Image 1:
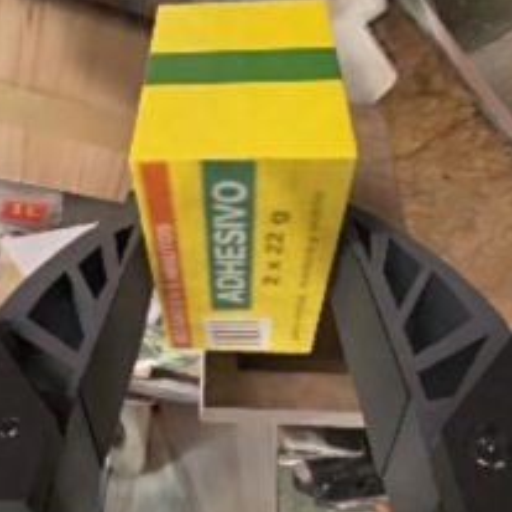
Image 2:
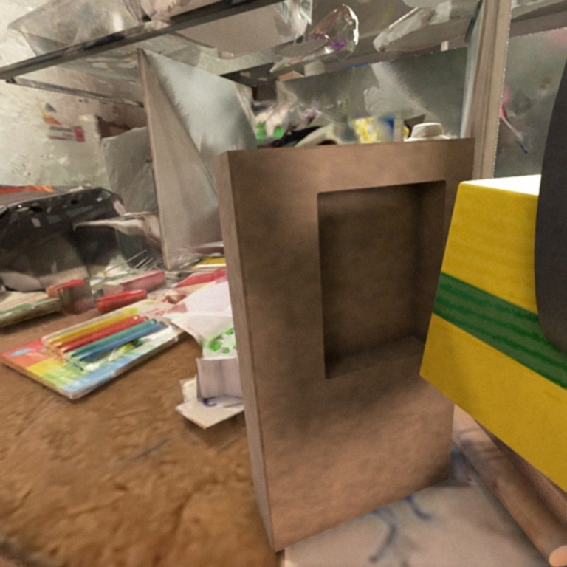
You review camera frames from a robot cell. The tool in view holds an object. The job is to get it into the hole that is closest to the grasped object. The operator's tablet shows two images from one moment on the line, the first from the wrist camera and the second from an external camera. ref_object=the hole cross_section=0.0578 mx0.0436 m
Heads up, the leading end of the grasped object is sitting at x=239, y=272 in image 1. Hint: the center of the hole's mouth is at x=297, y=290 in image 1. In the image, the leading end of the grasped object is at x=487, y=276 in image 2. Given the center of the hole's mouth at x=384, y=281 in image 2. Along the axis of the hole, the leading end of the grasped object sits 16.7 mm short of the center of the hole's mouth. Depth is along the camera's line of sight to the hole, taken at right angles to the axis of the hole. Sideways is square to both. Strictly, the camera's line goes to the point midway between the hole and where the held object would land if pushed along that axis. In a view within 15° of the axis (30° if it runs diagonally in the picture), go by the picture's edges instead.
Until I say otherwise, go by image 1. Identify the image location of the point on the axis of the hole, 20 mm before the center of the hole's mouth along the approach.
x=309, y=266
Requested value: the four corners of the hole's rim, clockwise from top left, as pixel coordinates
x=235, y=217, x=348, y=223, x=369, y=375, x=236, y=370
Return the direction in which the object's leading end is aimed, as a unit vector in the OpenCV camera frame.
[0.07, 0.64, 0.76]
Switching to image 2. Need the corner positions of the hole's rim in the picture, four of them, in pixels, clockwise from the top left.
x=316, y=192, x=446, y=179, x=436, y=349, x=325, y=380
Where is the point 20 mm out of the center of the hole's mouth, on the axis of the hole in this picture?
x=430, y=300
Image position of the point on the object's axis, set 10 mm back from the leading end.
x=521, y=290
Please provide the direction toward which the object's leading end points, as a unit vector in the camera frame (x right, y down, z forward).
[-0.45, -0.38, 0.81]
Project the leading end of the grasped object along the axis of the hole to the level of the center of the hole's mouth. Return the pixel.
x=443, y=264
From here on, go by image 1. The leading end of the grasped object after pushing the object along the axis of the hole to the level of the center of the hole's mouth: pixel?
x=234, y=293
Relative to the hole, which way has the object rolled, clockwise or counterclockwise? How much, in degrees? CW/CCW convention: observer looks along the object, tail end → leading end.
1° clockwise
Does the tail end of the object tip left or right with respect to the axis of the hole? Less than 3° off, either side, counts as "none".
Left
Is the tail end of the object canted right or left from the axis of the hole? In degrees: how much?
9° left
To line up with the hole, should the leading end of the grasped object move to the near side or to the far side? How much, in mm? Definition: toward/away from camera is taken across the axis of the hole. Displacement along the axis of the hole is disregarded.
9.8 mm to the far side
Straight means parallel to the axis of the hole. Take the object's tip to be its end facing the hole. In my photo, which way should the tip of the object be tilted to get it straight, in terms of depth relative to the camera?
Away from the camera
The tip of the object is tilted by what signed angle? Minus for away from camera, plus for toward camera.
+6°
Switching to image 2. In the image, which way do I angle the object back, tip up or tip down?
Tip down
